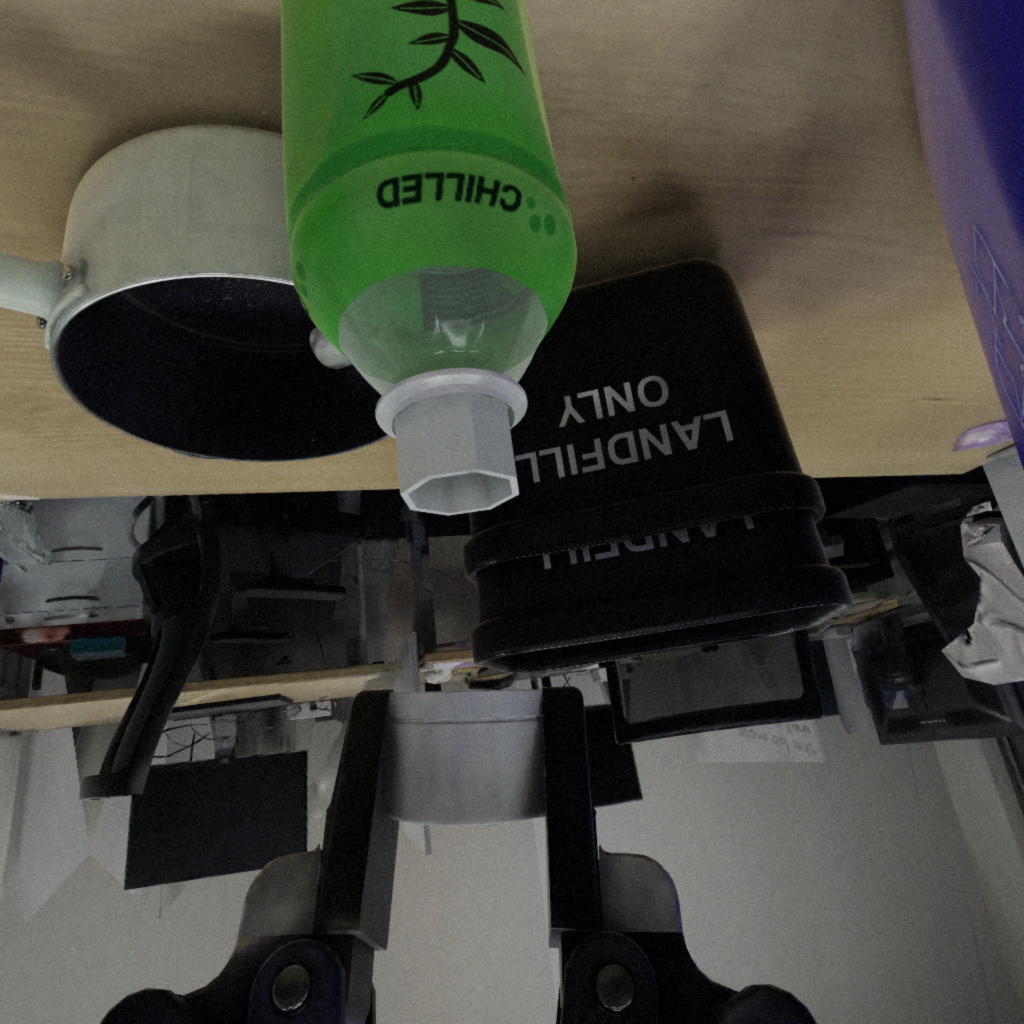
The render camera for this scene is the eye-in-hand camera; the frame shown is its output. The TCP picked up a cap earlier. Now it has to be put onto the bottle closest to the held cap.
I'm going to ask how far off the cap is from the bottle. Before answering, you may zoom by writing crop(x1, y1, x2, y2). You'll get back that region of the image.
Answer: crop(250, 380, 790, 920)
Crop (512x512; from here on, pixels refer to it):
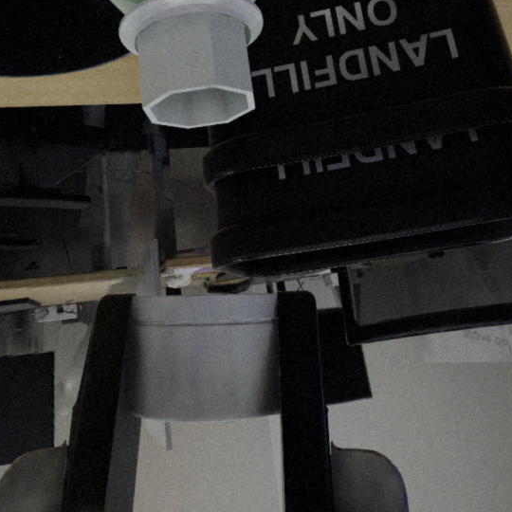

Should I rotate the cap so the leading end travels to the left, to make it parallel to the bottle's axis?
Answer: Yes

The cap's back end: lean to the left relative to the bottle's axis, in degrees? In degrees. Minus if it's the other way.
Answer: 6

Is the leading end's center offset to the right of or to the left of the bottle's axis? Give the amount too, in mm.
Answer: Left, 2.4 mm

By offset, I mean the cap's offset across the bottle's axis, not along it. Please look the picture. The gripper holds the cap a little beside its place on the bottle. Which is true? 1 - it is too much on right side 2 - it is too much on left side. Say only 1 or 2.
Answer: 2

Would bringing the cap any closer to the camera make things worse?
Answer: No

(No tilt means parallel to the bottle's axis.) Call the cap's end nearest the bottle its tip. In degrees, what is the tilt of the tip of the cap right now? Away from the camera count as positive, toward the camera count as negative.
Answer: -4°

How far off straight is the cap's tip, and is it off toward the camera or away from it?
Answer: 4°, toward the camera
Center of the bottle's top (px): (200, 108)
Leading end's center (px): (208, 294)
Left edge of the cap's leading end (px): (131, 295)
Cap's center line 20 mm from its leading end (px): (208, 404)
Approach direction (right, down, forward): [-0.13, -0.94, 0.33]
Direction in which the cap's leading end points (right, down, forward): [-0.02, -0.96, 0.27]

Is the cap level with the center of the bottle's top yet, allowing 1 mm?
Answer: No
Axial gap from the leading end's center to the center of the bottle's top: 38.3 mm
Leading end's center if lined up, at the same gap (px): (220, 291)
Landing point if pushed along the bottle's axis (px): (189, 113)
